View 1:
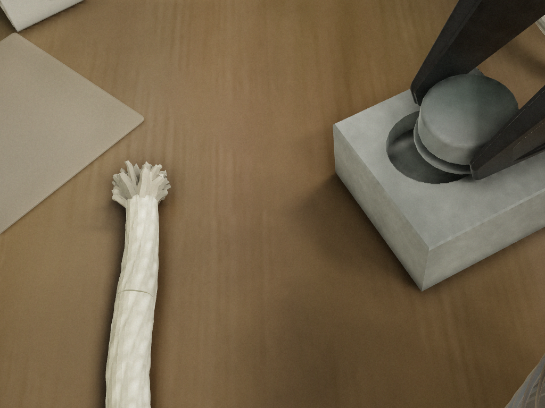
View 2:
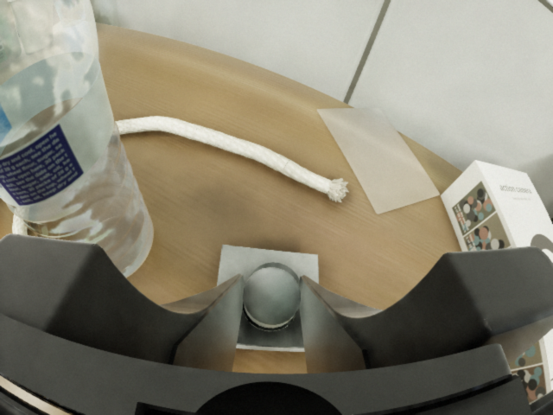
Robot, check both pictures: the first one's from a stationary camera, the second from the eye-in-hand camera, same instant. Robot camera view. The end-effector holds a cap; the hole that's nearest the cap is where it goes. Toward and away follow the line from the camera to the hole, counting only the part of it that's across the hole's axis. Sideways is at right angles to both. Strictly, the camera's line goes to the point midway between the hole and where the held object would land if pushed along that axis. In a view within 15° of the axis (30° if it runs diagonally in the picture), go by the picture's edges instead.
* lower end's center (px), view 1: (462, 135)
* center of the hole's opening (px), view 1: (436, 144)
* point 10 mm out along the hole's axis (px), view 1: (439, 124)
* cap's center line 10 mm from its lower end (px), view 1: (467, 115)
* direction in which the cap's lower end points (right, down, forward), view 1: [0.10, 0.50, 0.86]
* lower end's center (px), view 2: (270, 302)
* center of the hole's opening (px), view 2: (274, 289)
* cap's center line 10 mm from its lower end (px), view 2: (272, 297)
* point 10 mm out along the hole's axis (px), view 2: (278, 284)
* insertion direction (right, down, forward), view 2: [-0.17, 0.54, 0.82]
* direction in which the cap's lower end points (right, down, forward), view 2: [-0.12, 0.57, 0.82]
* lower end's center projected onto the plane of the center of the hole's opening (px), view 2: (269, 303)
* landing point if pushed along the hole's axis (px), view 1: (461, 139)
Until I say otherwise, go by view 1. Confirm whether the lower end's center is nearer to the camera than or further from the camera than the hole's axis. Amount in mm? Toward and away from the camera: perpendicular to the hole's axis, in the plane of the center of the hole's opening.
3 mm further
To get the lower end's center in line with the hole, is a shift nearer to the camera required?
yes
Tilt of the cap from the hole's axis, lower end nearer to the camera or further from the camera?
further
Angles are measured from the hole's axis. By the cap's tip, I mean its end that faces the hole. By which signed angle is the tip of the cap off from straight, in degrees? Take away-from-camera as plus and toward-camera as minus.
+3°
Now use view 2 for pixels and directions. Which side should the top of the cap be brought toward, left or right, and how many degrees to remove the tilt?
Right, 4°
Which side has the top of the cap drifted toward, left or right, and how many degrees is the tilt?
Left, 4°
